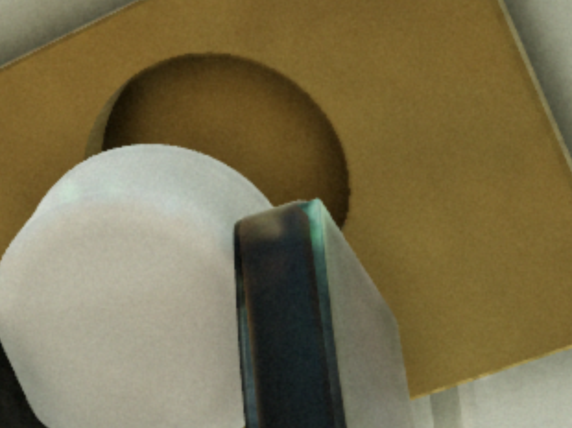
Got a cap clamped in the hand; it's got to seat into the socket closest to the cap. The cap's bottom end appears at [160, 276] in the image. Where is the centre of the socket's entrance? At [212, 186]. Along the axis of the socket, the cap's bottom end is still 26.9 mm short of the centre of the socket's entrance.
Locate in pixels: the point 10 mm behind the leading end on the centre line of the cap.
[136, 322]
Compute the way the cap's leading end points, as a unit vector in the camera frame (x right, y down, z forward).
[0.20, -0.34, 0.92]
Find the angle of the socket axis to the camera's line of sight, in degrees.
21 degrees
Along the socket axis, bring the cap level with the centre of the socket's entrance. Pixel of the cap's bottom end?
[217, 190]
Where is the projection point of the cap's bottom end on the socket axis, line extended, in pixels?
[153, 272]
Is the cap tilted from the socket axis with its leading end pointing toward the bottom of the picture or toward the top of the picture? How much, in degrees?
up, 2 degrees
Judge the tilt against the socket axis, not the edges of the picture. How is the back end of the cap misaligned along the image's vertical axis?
Tilted down
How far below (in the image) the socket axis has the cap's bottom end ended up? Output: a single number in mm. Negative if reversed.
+0.3
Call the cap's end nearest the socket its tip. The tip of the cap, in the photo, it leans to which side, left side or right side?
left
